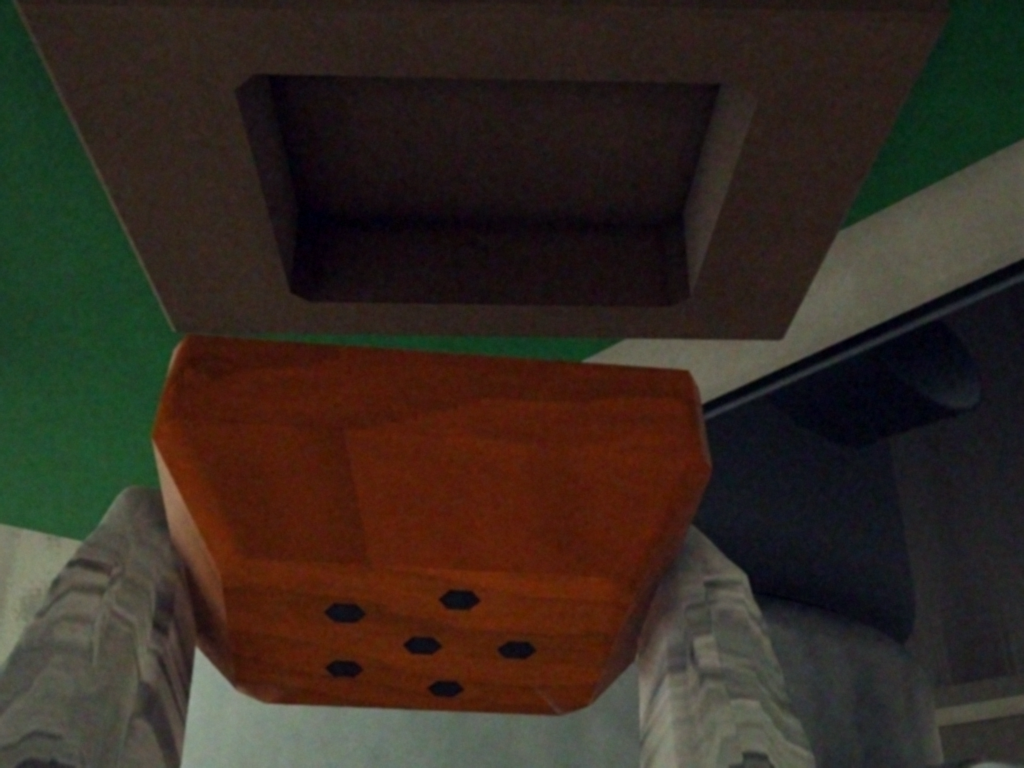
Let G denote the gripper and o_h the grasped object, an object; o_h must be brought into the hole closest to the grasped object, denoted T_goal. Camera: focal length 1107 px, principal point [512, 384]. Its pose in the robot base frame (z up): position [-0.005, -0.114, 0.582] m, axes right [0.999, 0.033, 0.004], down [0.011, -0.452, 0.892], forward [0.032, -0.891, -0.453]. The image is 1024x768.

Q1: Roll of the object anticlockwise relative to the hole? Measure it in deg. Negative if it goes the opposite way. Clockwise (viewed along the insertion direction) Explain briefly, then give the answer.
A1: Across its leading end, its midline runs from [201, 452] to [651, 480]
Matched to the hole, that would run from [204, 464] to [654, 468]
So it's rolled about 5° clockwise
So: -5
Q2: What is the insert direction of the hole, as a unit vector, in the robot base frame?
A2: [0.00, 0.00, -1.00]
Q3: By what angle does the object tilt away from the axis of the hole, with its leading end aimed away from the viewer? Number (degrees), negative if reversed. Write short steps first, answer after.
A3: If it were straight, the object would be seen about 67° from end-on
It's seen about 52° from end-on
Its tail end leans 67 - 52 = 15° toward the viewer, so its leading end points away from the viewer
So: 15
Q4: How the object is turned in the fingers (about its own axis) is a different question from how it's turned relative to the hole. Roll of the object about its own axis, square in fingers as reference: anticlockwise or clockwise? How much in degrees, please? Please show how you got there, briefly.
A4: Across its leading end, its midline runs from [201, 452] to [651, 480]
Square in the fingers, that would run from [202, 456] to [652, 477]
So it's rolled about 1° clockwise
So: Clockwise, 1°
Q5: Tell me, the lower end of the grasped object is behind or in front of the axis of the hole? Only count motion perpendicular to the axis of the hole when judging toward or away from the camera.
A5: Behind
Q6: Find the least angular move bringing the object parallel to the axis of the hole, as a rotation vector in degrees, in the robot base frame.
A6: [15, 0, 0]
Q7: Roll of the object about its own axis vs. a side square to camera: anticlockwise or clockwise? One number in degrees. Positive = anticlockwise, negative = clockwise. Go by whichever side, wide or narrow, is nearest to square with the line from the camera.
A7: -2
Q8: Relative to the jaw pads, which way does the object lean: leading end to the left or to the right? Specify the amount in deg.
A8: 0°
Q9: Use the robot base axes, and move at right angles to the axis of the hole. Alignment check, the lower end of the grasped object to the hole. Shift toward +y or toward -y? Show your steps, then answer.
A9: Move to the right ≈ 5.7 mm, along [1.00, -0.01, 0.00]
Move away from the viewer ≈ -8.8 mm, along [-0.01, -1.00, 0.00]
y: 5.7 × -0.01 + -8.8 × -1.0 = 8.7 mm
So: +y
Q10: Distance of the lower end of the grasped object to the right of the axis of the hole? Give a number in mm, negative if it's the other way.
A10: -5.7
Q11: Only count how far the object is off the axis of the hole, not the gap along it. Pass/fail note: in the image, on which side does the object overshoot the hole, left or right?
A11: Left
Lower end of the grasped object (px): [430, 466]
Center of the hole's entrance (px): [494, 208]
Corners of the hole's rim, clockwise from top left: [229, 73], [763, 84], [687, 307], [292, 302]
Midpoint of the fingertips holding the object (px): [425, 549]
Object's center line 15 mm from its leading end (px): [424, 604]
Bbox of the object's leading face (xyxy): [182, 320, 694, 577]
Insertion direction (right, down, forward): [0.00, -0.89, 0.45]
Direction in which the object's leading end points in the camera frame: [-0.01, -0.74, 0.67]
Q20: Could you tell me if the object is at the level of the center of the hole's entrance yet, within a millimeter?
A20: No
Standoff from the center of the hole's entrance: 23.9 mm
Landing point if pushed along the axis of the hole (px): [437, 256]
